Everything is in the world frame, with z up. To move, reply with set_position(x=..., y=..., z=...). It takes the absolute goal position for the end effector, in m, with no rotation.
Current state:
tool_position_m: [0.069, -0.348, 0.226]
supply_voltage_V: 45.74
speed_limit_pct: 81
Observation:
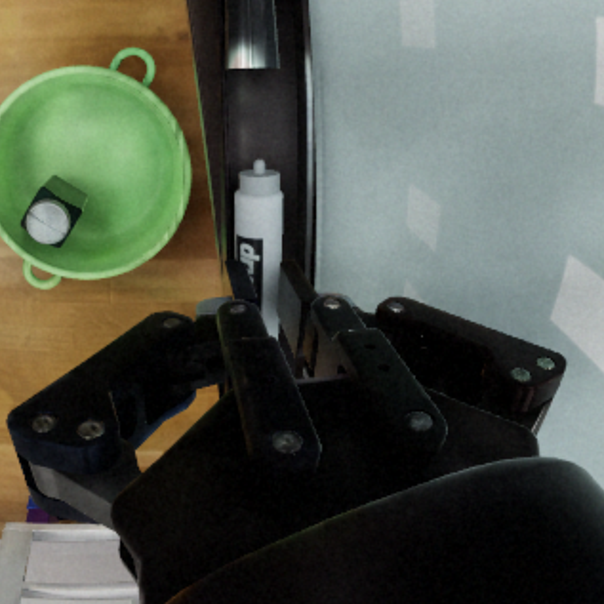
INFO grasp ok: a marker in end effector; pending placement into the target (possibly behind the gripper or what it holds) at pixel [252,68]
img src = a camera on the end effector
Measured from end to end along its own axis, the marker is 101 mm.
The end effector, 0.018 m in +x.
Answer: set_position(x=0.087, y=-0.348, z=0.226)
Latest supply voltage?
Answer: 45.74 V
